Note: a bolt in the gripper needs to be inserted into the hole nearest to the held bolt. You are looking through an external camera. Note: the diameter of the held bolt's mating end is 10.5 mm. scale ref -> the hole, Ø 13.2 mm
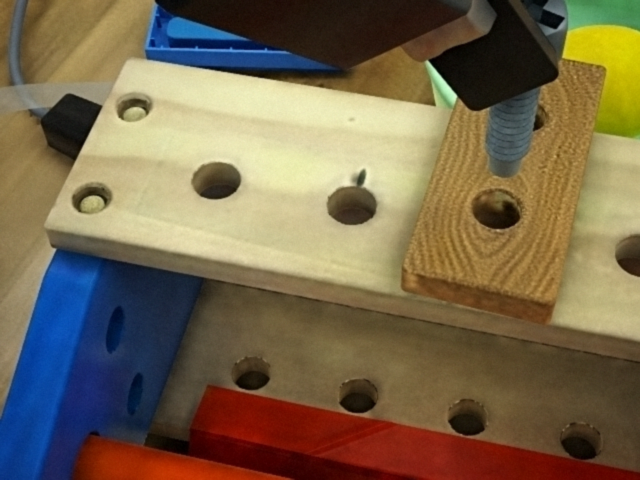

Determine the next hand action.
It's lined up and straight, so push it straight in.
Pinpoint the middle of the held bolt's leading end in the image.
[504, 166]
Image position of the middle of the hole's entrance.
[497, 208]
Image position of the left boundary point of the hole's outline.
[472, 204]
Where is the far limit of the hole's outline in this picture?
[500, 190]
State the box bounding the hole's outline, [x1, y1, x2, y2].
[472, 189, 522, 228]
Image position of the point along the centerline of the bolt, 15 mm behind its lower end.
[510, 126]
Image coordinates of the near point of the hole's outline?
[494, 227]
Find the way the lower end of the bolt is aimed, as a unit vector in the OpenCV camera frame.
[0.03, 0.60, 0.80]
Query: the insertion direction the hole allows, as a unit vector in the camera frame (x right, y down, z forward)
[0.02, 0.60, 0.80]
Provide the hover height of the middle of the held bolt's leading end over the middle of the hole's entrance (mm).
17.4
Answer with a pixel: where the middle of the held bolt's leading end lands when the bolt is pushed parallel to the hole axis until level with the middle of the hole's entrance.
[496, 208]
